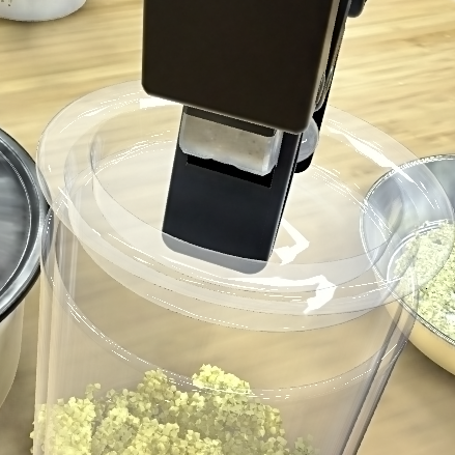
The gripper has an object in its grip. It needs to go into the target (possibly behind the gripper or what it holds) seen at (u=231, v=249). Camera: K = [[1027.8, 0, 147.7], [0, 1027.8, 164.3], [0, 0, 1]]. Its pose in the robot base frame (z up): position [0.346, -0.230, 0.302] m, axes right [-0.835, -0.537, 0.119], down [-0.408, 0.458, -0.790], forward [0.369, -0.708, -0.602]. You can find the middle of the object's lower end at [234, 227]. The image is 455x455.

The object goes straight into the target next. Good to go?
Not yet. Swing the object's back end 7 deg toward the camera, pivoting on its leading end. Then push it straight in.
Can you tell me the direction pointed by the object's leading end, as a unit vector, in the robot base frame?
[-0.05, 0.12, -0.99]
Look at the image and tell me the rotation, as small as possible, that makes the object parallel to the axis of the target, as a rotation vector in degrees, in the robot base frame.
[-7, -3, 0]
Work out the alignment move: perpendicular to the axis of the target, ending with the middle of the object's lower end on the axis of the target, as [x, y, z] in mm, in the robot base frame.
[-0.4, -0.1, 0.0]
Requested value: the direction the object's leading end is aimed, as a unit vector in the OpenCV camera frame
[-0.15, 0.86, 0.49]
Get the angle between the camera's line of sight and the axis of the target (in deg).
49 deg
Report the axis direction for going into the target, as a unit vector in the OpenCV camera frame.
[-0.12, 0.79, 0.60]
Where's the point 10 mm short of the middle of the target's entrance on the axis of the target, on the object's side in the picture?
[238, 215]
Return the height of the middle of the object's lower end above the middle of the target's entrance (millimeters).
6.4 mm
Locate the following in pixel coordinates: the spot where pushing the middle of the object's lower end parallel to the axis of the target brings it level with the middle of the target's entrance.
[229, 248]
